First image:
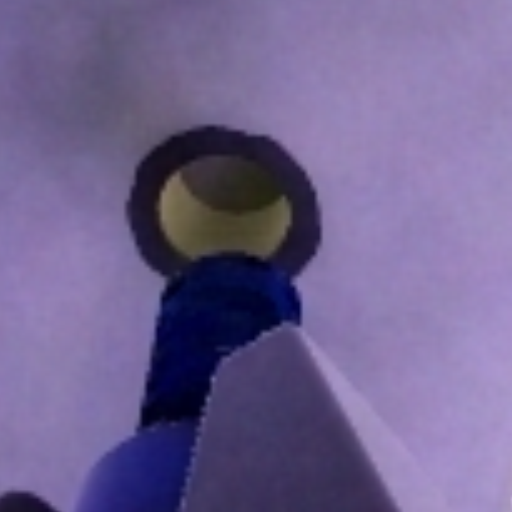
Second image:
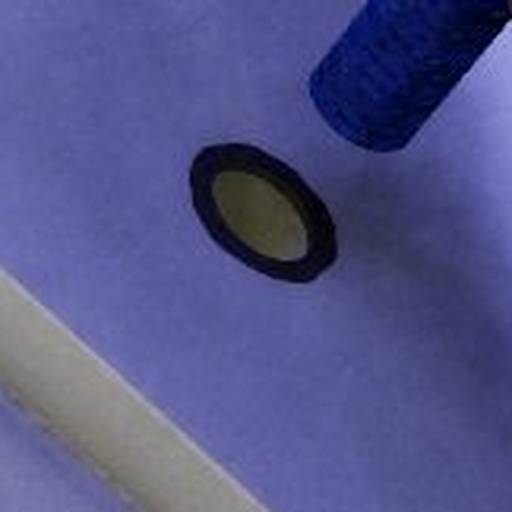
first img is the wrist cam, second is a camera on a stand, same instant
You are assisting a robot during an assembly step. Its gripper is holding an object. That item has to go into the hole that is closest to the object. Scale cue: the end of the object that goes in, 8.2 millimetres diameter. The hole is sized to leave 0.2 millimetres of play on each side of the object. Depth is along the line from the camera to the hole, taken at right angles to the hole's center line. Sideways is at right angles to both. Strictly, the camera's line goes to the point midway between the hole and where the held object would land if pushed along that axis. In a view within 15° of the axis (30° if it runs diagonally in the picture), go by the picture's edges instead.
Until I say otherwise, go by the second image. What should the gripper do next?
Tilt the object's rear end 2.3 degrees away from the camera, pivoting on its leading end. Move the object 2 mm away from the camera. Then guide it straight in.
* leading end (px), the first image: (230, 310)
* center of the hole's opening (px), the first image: (223, 216)
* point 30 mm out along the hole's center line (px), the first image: (166, 474)
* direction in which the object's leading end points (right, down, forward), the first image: [0.06, -0.54, 0.84]
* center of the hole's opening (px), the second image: (263, 211)
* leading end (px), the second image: (360, 107)
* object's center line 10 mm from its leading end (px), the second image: (437, 12)
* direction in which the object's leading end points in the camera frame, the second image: [-0.54, 0.48, 0.70]
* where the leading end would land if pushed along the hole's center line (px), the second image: (259, 225)
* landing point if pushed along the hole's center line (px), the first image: (248, 213)
